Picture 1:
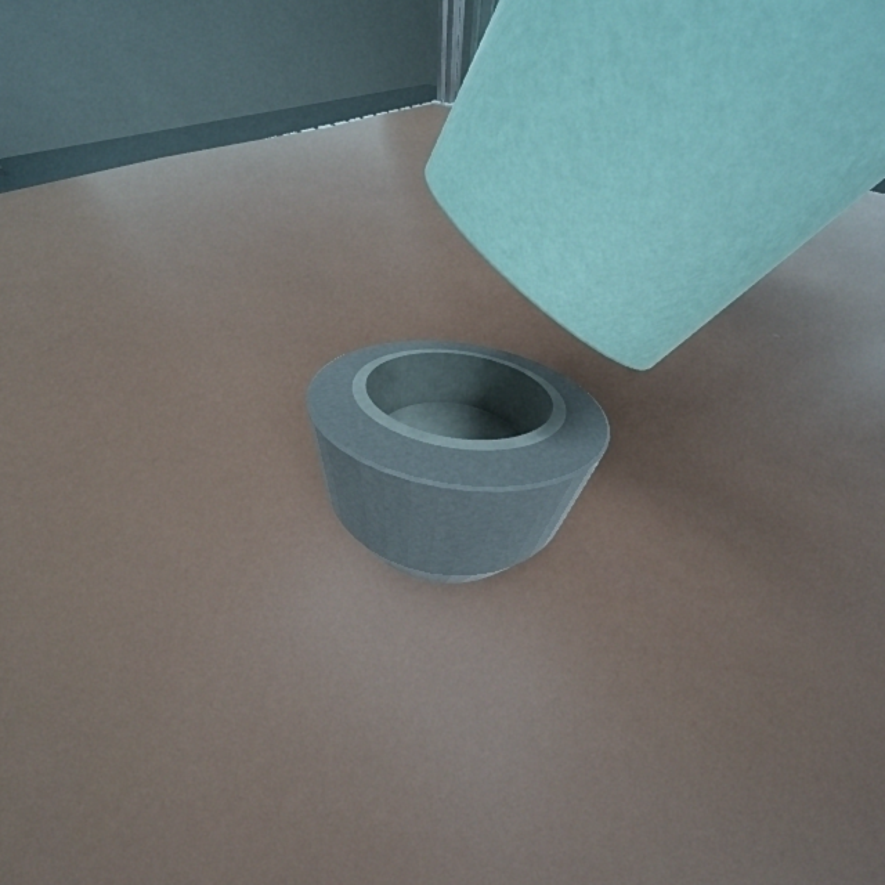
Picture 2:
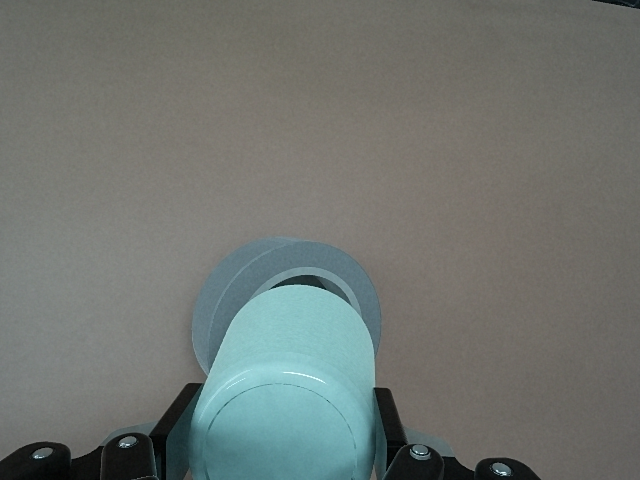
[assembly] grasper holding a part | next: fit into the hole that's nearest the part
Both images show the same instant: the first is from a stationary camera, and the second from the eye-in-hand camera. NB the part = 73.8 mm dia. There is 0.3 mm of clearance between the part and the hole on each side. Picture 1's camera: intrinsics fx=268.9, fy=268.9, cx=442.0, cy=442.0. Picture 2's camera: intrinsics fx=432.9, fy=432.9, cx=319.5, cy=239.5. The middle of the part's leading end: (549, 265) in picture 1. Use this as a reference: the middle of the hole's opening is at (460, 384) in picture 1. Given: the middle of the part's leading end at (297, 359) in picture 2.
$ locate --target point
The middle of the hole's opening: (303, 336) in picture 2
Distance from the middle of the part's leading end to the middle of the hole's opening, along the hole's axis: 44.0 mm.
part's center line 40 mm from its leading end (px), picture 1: (739, 20)
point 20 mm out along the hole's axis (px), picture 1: (467, 334)
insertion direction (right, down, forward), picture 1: [-0.10, 0.79, 0.61]
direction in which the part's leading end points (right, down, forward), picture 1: [-0.48, 0.51, 0.71]
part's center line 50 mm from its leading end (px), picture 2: (288, 409)
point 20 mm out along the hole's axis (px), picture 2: (318, 346)
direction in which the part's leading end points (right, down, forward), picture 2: [0.02, -0.09, 1.00]
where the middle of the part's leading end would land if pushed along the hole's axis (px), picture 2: (266, 335)
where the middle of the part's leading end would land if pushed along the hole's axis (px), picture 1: (508, 408)

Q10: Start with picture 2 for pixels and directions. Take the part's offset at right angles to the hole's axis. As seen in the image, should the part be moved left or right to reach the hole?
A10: Right

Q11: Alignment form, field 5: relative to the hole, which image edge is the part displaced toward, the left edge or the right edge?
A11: Left edge

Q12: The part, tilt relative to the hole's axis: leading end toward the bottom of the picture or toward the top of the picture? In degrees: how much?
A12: 0°

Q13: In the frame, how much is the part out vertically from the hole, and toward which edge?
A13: 4.1 mm, toward the top edge

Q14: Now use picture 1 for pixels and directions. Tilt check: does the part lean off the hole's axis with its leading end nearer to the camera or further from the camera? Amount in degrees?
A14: further, 11°

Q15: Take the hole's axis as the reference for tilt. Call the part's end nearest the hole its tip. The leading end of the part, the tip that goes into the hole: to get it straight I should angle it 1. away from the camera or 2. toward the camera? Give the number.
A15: 2
